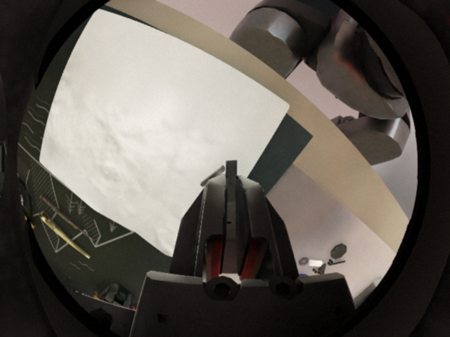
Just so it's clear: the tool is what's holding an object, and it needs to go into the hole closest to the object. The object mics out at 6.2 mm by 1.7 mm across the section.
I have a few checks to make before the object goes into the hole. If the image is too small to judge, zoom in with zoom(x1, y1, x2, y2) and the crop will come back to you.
zoom(150, 130, 290, 270)
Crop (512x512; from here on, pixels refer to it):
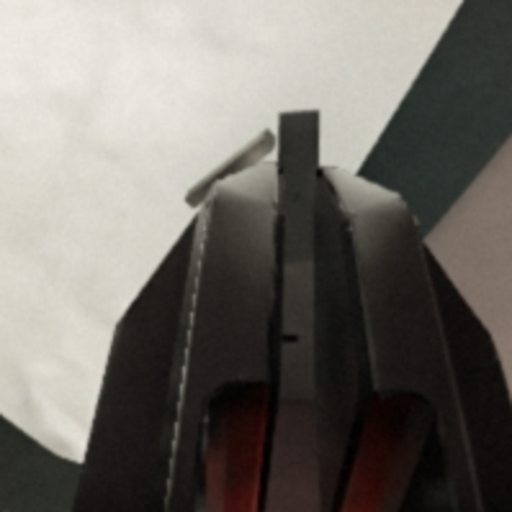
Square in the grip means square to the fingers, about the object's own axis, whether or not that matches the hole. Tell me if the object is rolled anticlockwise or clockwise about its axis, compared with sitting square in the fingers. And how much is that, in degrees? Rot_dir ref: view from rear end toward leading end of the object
Can't tell exactly from this view: probably between 7 deg clockwise and 24 deg anticlockwise. A closer look or another angle would help.
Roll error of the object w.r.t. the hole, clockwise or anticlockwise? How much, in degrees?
Can't tell exactly from this view: somewhere between 4 deg anticlockwise and 34 deg anticlockwise. A closer look or another angle would help.
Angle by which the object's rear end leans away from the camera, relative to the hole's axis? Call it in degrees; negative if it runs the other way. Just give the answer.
+5
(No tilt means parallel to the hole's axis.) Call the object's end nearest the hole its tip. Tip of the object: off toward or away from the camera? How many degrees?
Toward, 5°
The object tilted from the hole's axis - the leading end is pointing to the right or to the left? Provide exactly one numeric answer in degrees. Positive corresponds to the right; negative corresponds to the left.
+1
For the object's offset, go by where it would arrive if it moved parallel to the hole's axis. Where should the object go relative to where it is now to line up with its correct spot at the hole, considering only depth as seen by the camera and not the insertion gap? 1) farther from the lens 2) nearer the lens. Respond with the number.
1
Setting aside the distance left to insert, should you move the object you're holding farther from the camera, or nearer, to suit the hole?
Farther
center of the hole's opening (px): (277, 338)
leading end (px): (296, 261)
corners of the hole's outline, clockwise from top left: (258, 333), (297, 334), (297, 342), (257, 341)
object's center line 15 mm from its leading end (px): (297, 167)
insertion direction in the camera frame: [-0.02, 0.95, 0.30]
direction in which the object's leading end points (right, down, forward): [0.01, 0.98, 0.21]
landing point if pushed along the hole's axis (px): (292, 369)
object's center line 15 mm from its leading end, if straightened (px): (299, 170)
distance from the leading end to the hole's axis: 9.8 mm
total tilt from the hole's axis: 6 deg
